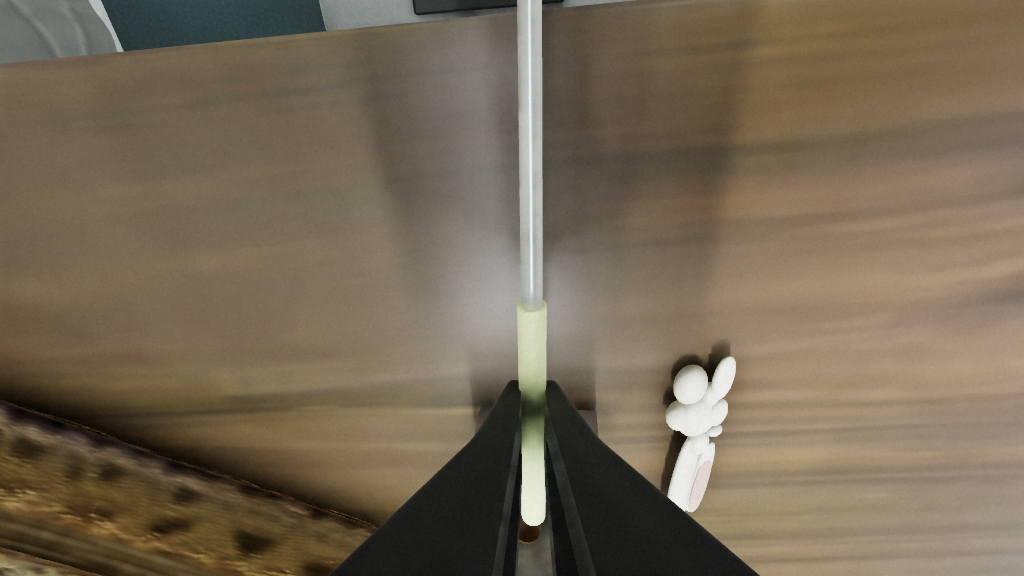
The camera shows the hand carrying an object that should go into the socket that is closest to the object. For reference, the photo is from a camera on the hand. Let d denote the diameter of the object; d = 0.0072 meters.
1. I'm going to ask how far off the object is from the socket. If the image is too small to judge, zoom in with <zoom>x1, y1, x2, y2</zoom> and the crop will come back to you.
<zoom>490, 450, 610, 570</zoom>
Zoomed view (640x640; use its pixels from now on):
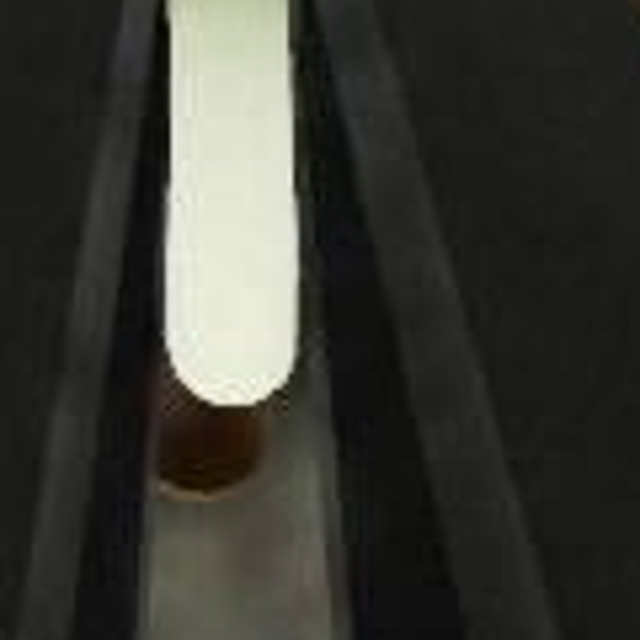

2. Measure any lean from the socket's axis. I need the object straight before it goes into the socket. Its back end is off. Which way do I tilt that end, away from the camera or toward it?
Away from the camera.

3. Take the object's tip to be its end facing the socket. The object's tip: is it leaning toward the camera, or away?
away
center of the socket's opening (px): (201, 426)
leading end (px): (231, 362)
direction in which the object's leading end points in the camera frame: [0.03, 0.84, 0.54]
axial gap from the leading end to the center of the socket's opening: 6.4 mm
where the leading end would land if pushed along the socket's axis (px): (232, 430)
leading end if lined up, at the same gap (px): (199, 358)
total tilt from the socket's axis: 4°
